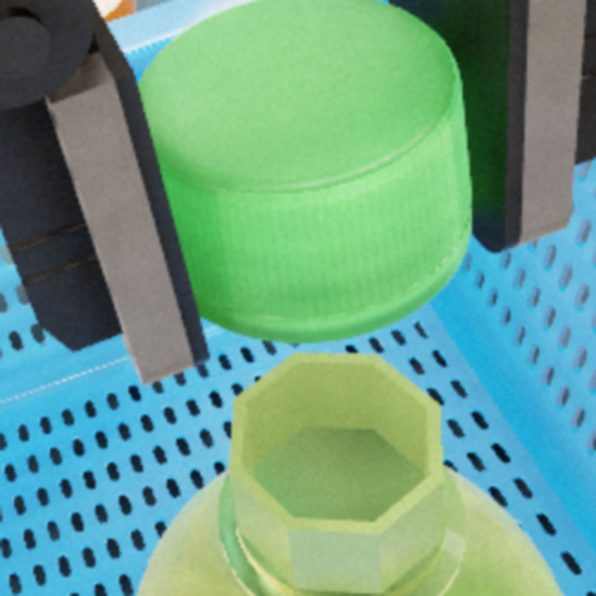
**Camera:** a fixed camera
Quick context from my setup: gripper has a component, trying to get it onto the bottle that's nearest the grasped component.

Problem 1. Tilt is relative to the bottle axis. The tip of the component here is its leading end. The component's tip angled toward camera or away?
toward
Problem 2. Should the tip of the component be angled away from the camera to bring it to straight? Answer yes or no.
yes
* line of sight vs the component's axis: 45°
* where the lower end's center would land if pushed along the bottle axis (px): (320, 405)
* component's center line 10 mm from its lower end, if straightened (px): (302, 154)
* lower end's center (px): (307, 224)
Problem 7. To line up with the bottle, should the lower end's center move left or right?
right
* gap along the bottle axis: 32.1 mm
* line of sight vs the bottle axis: 32°
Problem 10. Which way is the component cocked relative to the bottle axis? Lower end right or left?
right
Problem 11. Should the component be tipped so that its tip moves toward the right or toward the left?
Its tip should move toward the left.
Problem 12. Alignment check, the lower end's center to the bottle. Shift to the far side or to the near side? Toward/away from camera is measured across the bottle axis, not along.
near side
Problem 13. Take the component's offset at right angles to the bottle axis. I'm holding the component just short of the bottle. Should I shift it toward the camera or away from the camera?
I should shift it toward the camera.
